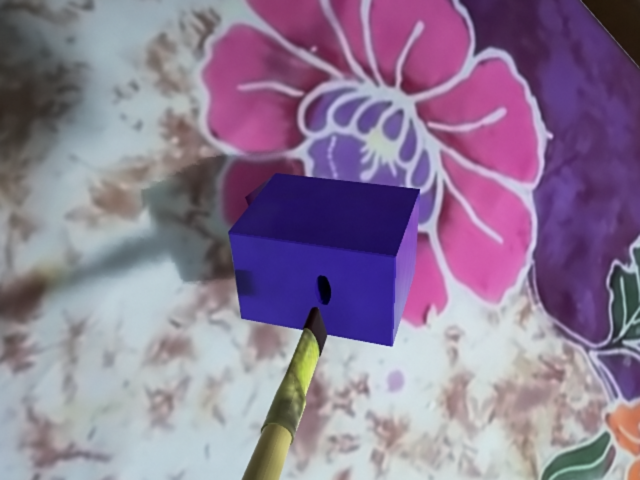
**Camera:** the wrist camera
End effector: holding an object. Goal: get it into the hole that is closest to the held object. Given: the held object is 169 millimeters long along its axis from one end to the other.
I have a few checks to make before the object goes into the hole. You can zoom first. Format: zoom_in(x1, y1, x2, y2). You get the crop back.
zoom_in(190, 240, 430, 480)
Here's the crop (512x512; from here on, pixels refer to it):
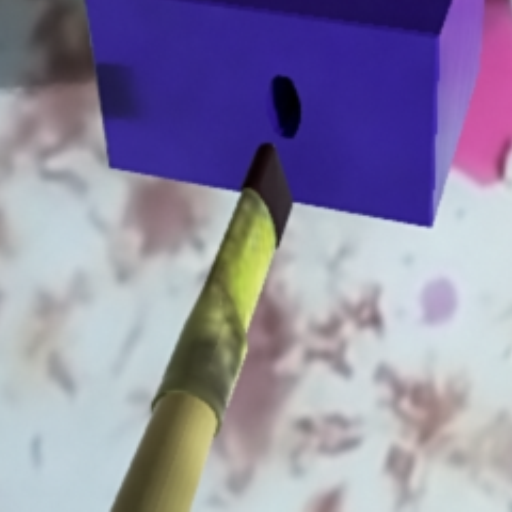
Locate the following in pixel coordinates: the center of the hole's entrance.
(283, 107)
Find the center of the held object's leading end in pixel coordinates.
(276, 172)
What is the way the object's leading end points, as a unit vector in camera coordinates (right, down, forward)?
[0.22, -0.47, 0.86]
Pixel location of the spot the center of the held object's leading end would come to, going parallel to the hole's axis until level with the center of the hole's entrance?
(313, 93)
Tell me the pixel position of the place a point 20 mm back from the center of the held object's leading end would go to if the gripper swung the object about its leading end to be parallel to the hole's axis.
(223, 285)
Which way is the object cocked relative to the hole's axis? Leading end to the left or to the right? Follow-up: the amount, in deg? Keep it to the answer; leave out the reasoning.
3 deg left
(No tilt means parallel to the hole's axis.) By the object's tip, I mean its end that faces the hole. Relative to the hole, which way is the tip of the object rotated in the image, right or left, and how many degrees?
Left, 3 degrees
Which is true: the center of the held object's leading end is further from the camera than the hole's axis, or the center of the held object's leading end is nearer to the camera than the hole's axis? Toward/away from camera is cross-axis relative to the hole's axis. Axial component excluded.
nearer
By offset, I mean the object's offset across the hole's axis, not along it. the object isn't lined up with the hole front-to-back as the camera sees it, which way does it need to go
back, away from the camera
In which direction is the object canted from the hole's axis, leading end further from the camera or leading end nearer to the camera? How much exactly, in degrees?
7 deg further
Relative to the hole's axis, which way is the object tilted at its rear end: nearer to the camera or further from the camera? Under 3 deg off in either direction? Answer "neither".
nearer
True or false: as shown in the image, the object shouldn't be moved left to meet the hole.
False
